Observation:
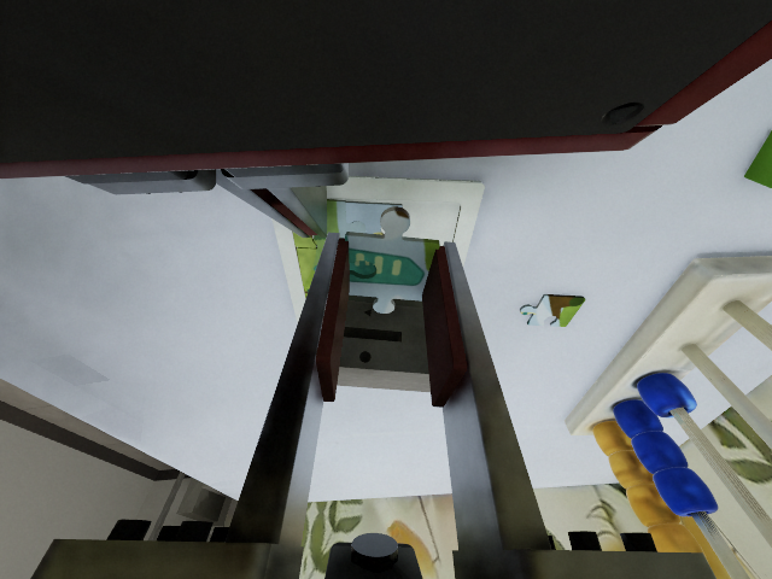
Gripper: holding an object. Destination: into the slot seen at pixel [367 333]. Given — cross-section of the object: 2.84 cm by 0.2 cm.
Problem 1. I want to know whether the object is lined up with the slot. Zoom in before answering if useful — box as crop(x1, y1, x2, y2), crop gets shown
crop(270, 180, 510, 420)
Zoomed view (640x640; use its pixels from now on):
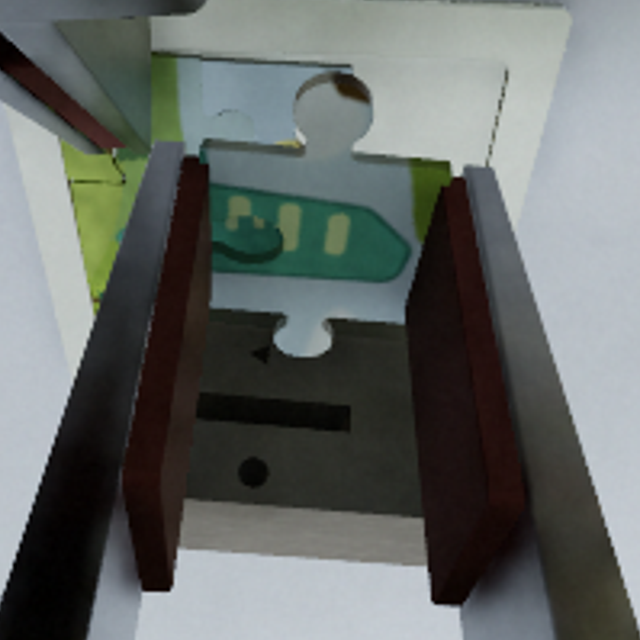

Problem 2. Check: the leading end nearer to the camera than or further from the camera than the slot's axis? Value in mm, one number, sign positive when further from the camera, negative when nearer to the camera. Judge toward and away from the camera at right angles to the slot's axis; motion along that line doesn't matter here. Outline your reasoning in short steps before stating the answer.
Leading end at (300, 351), slot at (258, 410)
Gap along the axis ≈ 18.3 mm
Pushed straight in, it lands at (287, 403)
Its miss has a component of 13.5 px further from the camera
Scale that way ≈ 5.42 px/mm
Offset = 13.5 / 5.42 = 2.5 mm
Final answer: +2.5

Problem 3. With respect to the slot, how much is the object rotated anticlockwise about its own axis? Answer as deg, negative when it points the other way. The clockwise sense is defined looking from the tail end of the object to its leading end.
-1

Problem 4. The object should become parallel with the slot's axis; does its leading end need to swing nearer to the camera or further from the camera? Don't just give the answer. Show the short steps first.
If it were straight, the object would be seen about 30° from end-on
It's seen about 35° from end-on
Its tail end leans 35 - 30 = 5° further from the camera, so its leading end points nearer to the camera
Final answer: Further

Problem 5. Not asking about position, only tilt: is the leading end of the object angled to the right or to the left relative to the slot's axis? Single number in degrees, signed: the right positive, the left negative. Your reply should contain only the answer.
+4

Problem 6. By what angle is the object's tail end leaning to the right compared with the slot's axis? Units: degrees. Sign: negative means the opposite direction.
-4

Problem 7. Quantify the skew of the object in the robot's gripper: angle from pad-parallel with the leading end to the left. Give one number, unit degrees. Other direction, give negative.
0

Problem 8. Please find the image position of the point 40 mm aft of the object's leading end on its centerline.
(329, 145)

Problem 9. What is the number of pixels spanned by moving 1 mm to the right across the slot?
6.0

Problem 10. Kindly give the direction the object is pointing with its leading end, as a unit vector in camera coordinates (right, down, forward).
[-0.09, 0.63, 0.77]

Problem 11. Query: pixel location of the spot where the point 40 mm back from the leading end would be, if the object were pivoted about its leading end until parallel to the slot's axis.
(346, 173)

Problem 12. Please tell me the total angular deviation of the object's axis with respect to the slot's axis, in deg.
6°
